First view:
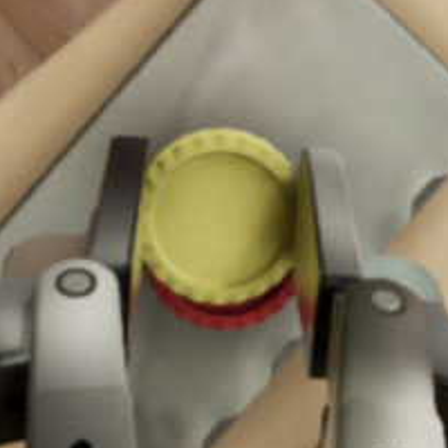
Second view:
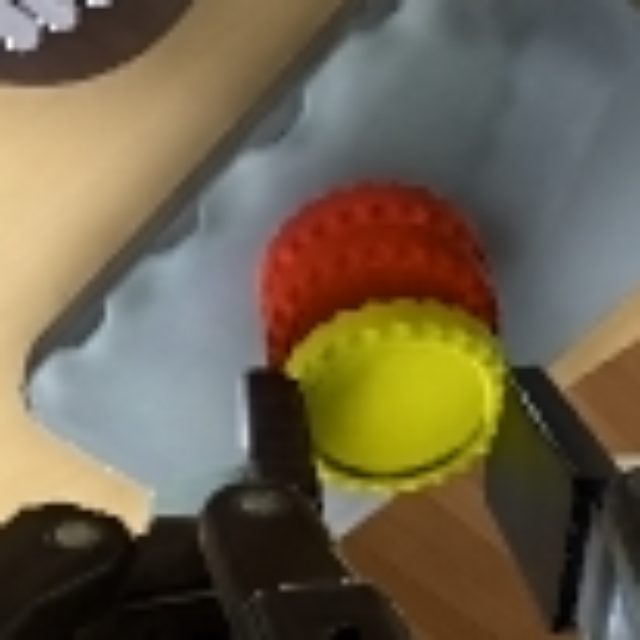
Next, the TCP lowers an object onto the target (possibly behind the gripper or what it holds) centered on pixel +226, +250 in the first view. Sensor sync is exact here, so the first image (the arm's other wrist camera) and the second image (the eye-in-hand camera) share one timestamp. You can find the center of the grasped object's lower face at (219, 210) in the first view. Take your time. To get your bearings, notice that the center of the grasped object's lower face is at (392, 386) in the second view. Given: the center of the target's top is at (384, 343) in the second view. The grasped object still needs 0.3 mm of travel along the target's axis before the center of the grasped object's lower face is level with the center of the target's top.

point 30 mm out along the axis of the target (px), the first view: (234, 316)
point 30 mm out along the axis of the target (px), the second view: (415, 509)
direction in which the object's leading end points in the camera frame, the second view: [-0.02, -0.45, 0.89]
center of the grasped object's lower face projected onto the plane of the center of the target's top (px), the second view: (392, 384)
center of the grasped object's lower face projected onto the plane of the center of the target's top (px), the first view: (219, 210)

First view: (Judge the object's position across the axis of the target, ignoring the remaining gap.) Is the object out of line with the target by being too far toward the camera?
Yes

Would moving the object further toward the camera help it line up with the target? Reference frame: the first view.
No
